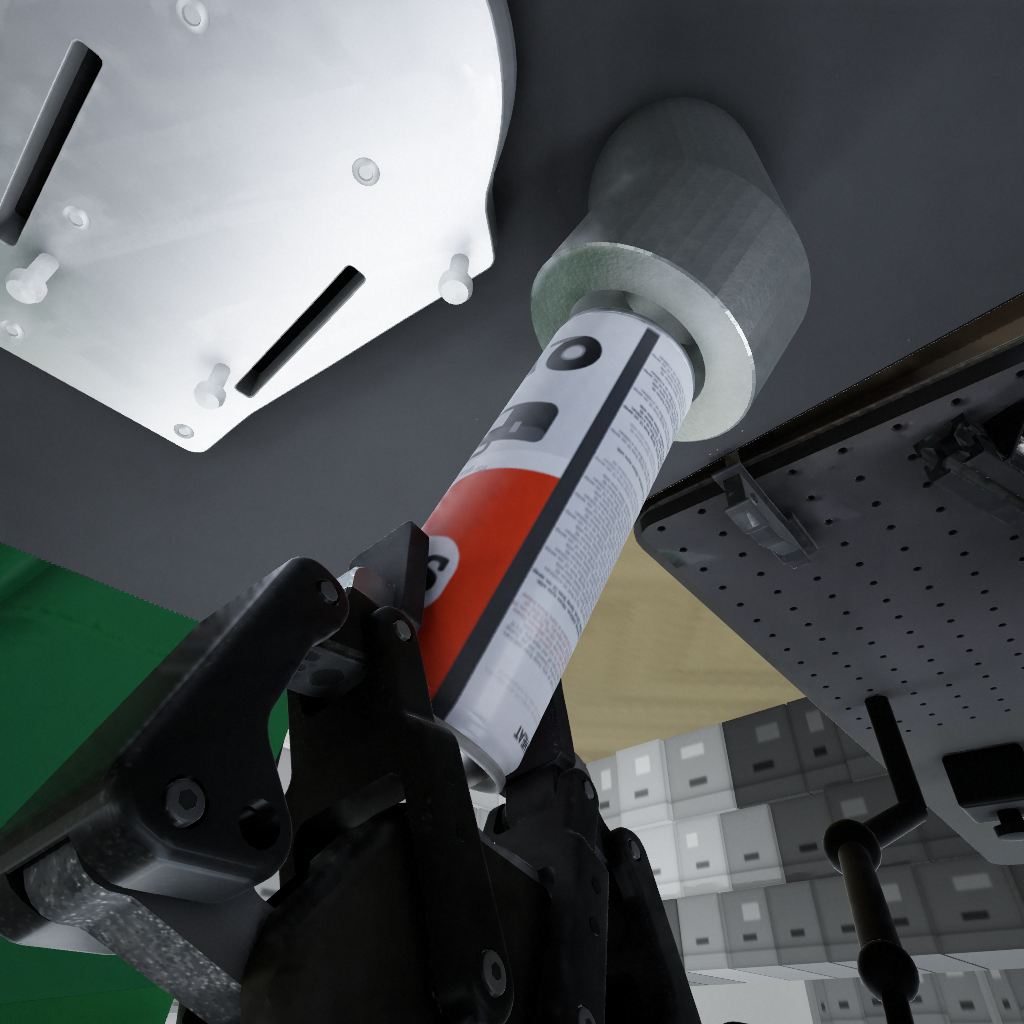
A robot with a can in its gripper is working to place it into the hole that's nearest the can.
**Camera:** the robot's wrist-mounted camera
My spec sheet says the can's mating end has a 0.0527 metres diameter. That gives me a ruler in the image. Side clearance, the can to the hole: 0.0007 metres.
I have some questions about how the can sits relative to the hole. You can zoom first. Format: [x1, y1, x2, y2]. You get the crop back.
[190, 210, 730, 750]
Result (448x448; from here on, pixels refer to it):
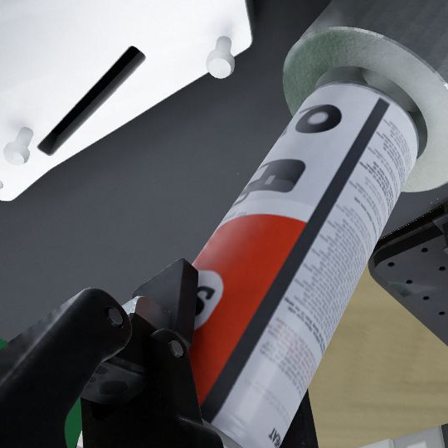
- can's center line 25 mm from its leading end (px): [335, 172]
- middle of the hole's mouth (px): [367, 119]
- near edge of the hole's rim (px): [395, 82]
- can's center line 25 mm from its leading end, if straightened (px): [328, 174]
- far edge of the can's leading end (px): [334, 166]
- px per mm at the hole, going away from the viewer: 1.5
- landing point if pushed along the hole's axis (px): [367, 120]
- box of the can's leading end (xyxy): [302, 79, 419, 179]
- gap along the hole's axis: 8.0 mm
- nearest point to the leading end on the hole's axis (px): [358, 132]
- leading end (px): [358, 133]
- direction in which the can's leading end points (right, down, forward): [0.45, -0.74, 0.50]
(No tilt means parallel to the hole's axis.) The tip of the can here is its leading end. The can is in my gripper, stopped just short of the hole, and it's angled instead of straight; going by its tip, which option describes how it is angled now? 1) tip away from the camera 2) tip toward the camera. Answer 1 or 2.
1
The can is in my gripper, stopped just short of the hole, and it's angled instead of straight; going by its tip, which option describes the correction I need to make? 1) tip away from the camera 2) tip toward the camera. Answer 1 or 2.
2
